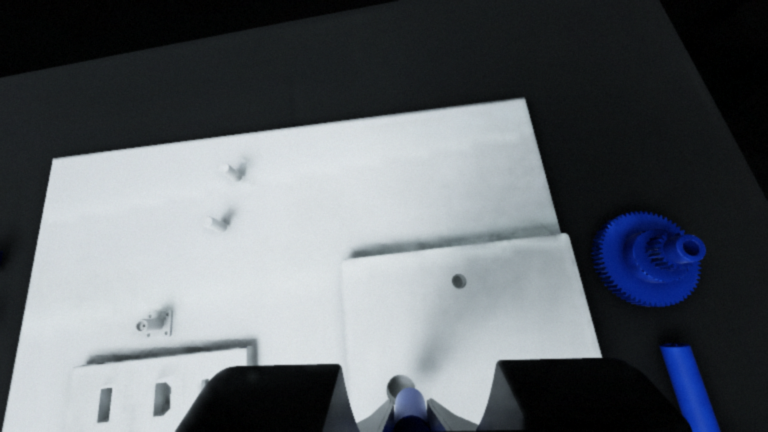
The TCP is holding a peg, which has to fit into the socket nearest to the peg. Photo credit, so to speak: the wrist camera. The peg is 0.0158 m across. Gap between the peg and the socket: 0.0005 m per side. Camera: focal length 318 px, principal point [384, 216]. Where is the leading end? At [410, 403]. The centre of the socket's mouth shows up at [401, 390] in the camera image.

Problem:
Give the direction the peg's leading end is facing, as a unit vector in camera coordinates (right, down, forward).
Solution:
[0.06, 0.29, 0.96]
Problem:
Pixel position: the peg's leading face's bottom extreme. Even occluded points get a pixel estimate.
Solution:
[410, 420]
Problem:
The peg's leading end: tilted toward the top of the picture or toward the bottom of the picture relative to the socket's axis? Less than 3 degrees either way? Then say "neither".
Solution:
neither
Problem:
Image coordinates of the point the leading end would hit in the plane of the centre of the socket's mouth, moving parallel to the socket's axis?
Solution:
[409, 394]
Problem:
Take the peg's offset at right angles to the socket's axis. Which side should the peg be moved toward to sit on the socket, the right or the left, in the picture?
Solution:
left
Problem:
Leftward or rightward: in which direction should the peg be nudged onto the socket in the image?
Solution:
Leftward
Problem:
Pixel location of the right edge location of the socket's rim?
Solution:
[415, 390]
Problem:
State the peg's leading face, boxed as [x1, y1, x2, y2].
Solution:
[395, 387, 425, 420]
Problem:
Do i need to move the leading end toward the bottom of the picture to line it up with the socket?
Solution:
no
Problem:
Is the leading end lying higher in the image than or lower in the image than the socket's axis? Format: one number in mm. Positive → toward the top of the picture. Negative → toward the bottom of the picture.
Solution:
-1.9
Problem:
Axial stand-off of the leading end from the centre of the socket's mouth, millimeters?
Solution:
Can't tell exactly from nearly end-on: roughly 10 to 32 mm. A side view would settle it.
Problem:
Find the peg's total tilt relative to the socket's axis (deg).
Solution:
1 degree
